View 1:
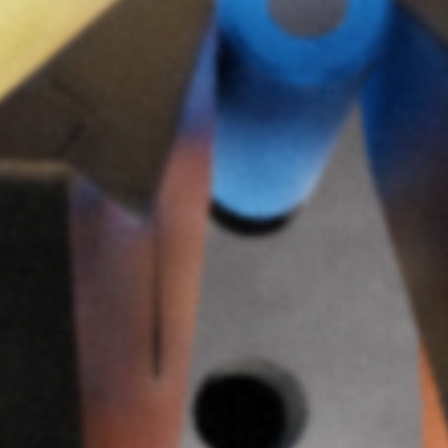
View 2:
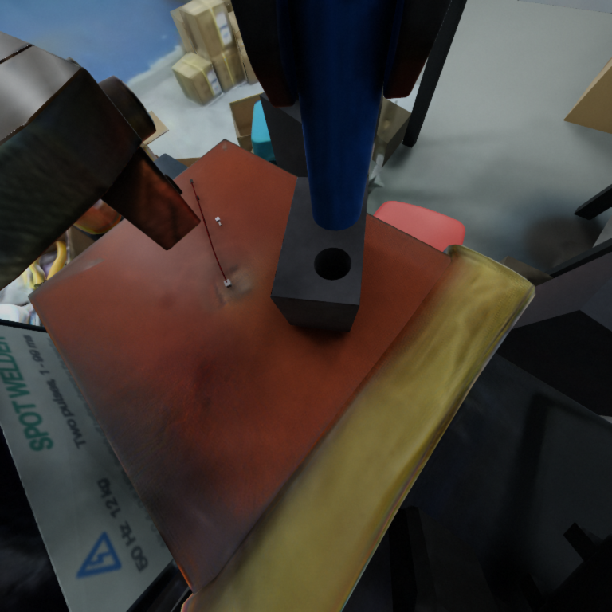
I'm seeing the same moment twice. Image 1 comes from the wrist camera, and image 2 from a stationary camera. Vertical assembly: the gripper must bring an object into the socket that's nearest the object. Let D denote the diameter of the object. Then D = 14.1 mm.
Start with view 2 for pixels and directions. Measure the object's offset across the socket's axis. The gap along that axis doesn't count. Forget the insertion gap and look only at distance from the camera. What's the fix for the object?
Move it toward the camera.
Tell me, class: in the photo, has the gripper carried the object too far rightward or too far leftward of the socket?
It has carried it too far rightward.
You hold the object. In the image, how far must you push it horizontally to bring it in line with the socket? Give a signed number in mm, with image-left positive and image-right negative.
+0.9 mm
